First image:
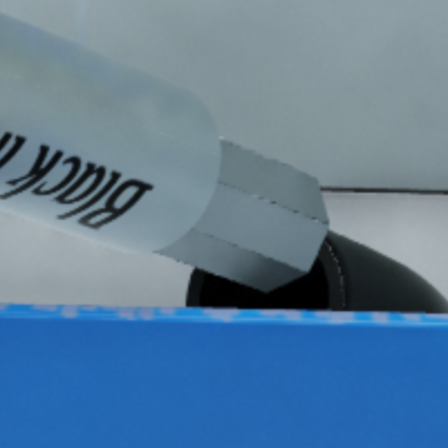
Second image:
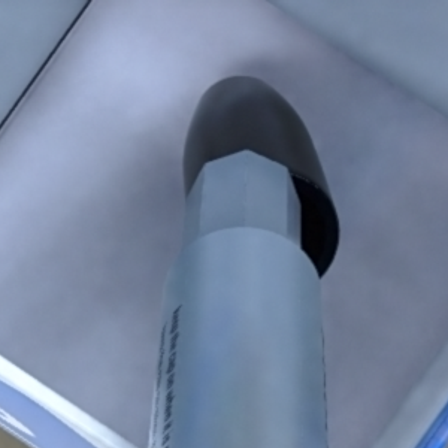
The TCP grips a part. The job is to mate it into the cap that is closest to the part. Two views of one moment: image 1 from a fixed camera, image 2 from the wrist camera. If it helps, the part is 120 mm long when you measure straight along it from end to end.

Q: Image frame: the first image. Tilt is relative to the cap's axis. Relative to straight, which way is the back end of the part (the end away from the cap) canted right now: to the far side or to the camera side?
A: Far side
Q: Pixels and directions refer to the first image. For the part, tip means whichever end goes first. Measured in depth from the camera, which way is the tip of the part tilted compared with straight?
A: Toward the camera
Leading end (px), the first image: (273, 226)
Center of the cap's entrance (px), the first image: (263, 300)
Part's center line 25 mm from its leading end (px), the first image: (158, 183)
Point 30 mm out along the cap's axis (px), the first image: (149, 257)
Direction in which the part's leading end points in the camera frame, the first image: [0.52, 0.21, 0.83]
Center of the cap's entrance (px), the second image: (265, 239)
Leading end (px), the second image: (243, 202)
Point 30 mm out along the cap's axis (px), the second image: (286, 336)
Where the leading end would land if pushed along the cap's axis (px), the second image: (240, 190)
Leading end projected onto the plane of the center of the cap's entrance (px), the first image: (287, 232)
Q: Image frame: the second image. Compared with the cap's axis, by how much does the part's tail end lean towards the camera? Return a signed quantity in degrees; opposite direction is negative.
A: -2
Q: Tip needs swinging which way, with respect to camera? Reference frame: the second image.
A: Away from the camera.
